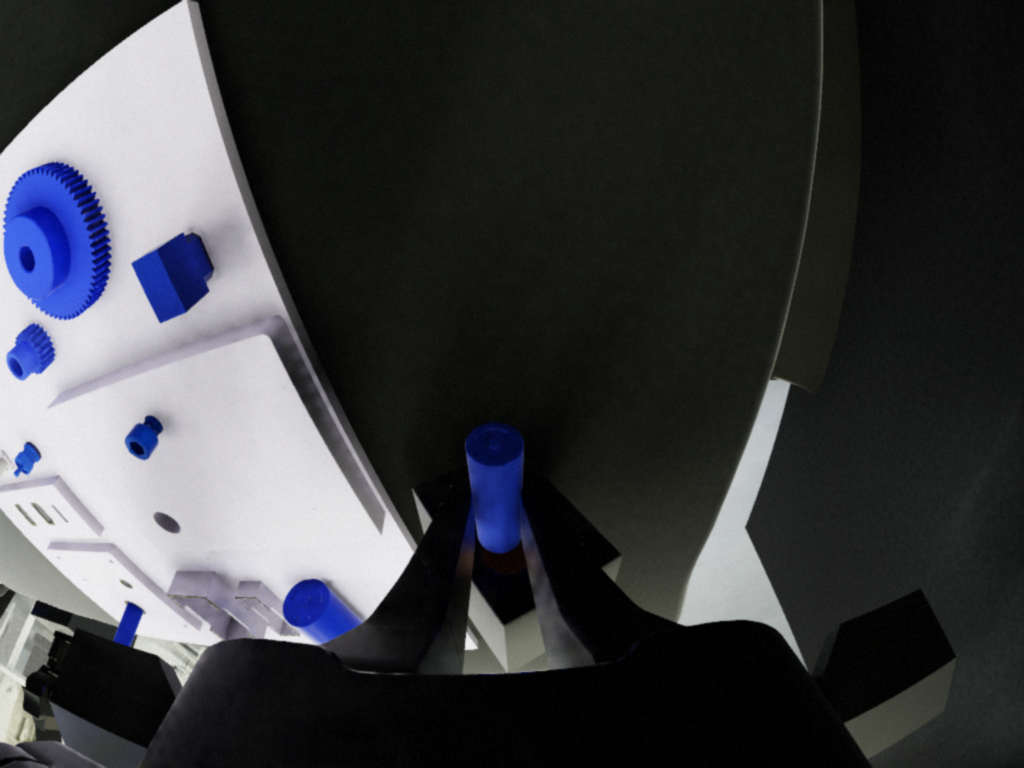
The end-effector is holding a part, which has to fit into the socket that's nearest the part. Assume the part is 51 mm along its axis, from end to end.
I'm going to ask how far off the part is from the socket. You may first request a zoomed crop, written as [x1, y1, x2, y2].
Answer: [370, 390, 580, 600]
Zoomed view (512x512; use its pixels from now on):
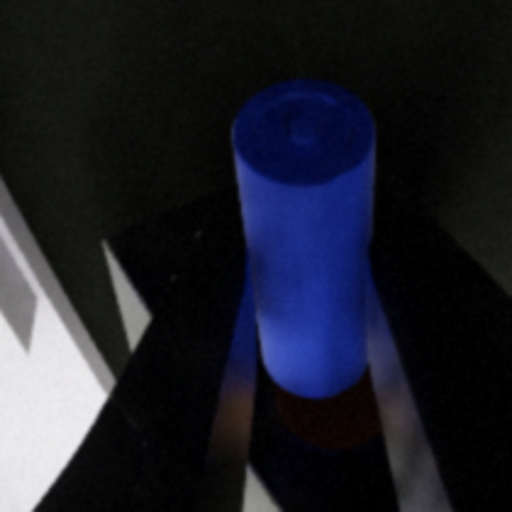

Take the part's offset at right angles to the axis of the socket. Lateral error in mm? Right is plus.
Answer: -3 mm

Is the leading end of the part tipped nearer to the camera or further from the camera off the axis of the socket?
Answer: further

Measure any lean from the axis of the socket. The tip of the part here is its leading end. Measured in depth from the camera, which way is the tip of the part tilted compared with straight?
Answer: Away from the camera

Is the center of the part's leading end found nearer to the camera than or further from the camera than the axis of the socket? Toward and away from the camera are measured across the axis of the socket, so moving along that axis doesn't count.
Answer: further

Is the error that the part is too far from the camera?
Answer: Yes
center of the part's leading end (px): (315, 356)
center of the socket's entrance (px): (338, 397)
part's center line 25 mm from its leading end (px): (311, 261)
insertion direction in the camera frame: [0.02, 0.82, 0.57]
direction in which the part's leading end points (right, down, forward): [0.00, 0.72, 0.69]
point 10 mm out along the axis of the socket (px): (336, 355)
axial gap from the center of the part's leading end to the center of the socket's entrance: 2 mm
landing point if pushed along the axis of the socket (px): (316, 364)
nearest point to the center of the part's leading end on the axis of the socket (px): (337, 389)
